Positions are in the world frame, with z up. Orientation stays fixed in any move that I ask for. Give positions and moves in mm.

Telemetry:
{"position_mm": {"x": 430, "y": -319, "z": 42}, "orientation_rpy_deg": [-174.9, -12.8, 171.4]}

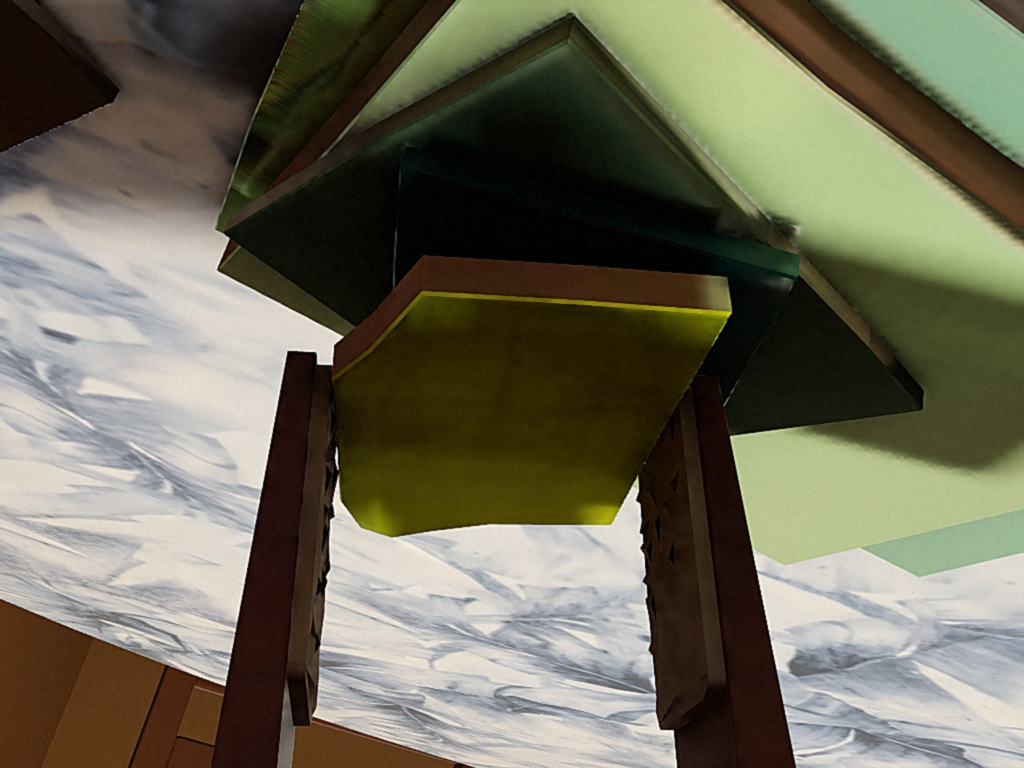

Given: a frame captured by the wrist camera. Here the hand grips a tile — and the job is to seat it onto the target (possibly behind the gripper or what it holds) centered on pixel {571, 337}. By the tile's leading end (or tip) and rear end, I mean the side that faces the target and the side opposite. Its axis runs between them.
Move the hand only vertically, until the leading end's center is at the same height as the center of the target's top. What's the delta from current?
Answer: {"x": 0, "y": 0, "z": -12}

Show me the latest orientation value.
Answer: [-174.9, -12.8, 171.4]

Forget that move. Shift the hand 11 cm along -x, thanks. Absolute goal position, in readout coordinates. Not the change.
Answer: {"x": 320, "y": -319, "z": 42}
